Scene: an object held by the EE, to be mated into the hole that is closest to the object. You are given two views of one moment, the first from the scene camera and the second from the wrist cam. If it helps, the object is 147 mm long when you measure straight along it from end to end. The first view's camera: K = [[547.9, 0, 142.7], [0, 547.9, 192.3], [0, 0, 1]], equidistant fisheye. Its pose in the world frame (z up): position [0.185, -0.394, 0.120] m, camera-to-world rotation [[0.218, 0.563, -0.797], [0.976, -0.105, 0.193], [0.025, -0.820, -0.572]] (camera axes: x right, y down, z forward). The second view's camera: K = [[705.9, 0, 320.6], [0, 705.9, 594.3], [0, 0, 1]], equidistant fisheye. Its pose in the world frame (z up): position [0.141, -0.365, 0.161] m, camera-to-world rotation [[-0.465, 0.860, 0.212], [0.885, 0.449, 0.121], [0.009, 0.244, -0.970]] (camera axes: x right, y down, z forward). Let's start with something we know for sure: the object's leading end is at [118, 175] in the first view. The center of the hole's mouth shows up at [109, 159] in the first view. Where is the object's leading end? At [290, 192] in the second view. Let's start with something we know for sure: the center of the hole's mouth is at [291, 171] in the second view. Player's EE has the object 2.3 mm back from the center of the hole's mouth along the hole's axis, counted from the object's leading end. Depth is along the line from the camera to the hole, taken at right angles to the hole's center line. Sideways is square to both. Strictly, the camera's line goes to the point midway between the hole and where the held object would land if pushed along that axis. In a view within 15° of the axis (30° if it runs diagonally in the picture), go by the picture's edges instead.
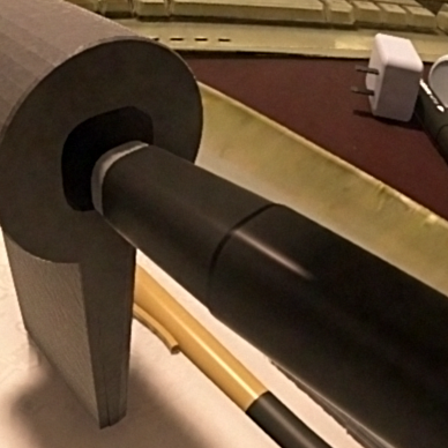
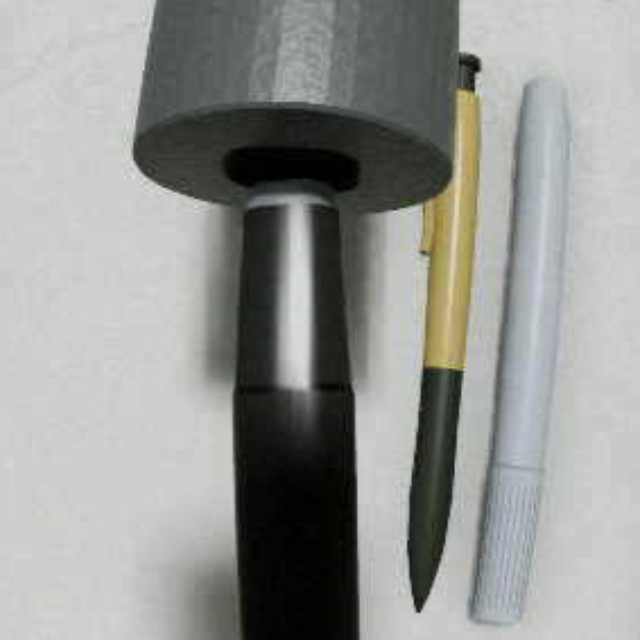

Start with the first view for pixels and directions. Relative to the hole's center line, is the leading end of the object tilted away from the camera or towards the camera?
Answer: towards
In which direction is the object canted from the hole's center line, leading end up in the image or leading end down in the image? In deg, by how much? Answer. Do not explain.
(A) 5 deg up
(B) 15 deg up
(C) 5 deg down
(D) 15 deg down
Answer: C
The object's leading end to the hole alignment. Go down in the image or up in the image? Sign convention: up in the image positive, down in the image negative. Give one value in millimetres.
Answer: 1
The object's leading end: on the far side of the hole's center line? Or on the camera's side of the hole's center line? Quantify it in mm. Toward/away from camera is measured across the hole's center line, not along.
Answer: far side, 1 mm
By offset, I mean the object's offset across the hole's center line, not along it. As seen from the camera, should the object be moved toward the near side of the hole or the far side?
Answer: near
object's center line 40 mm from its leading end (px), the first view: [344, 321]
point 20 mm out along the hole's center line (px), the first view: [194, 227]
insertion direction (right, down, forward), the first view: [-0.59, -0.47, 0.65]
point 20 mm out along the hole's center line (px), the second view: [278, 327]
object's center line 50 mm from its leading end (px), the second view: [300, 591]
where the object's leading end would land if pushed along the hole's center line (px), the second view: [292, 175]
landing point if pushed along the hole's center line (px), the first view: [109, 168]
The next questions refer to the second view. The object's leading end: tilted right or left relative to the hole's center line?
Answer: left
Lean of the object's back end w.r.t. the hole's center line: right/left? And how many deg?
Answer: right, 5 deg
